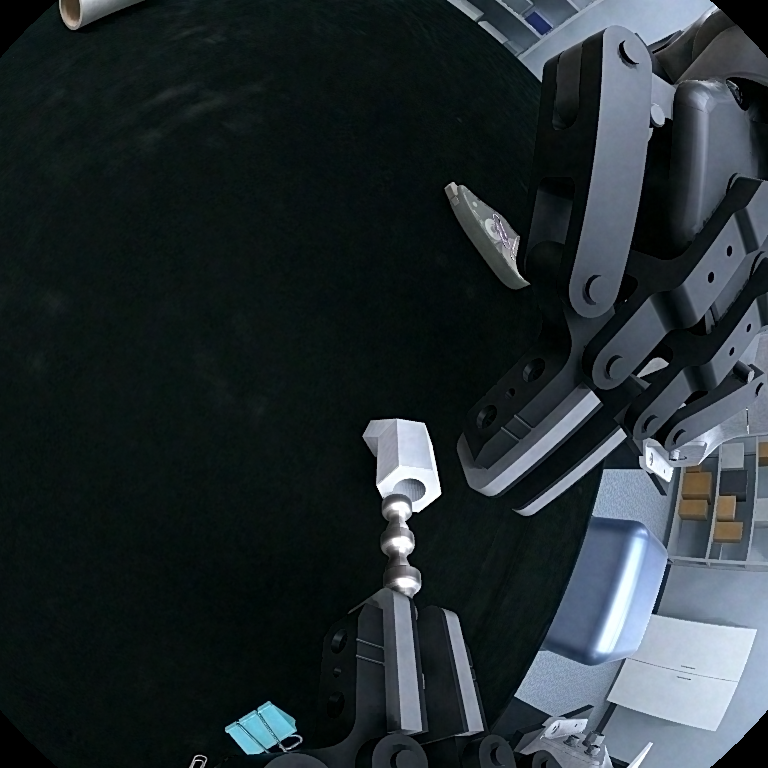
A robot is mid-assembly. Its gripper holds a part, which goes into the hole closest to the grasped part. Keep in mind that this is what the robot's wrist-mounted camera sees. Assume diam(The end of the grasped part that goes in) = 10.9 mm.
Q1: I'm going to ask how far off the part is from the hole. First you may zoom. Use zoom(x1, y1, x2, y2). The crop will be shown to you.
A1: zoom(320, 440, 470, 590)
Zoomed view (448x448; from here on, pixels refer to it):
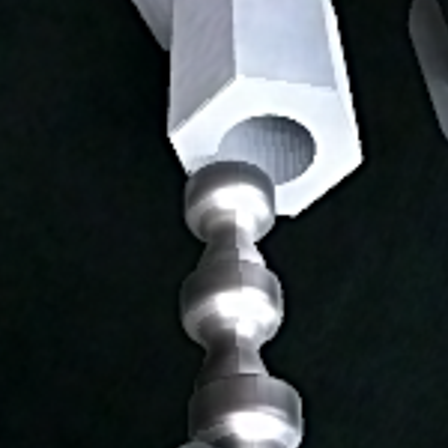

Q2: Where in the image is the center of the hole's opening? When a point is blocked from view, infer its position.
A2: (267, 151)

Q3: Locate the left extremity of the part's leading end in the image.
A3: (184, 192)

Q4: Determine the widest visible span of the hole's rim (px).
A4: 98 px

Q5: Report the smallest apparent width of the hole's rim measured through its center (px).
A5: 72 px

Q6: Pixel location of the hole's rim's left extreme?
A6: (217, 154)

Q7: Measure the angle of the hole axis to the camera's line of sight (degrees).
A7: 42.0°

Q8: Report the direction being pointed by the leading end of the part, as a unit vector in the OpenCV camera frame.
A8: [0.01, -0.42, 0.91]

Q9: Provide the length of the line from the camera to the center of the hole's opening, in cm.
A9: 12.6 cm

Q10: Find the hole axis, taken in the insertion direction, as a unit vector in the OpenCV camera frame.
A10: [0.01, -0.41, 0.91]

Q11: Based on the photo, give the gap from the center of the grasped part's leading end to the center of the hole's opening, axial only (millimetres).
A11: 2 mm

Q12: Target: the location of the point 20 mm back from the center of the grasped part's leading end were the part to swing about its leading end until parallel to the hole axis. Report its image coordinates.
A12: (233, 317)

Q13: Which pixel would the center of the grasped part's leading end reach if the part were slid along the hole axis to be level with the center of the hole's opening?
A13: (229, 178)

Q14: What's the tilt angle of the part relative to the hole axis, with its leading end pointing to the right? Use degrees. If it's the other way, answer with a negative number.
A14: 0.3

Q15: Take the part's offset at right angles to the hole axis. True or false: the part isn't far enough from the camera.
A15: False

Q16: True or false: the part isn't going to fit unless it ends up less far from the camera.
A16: True
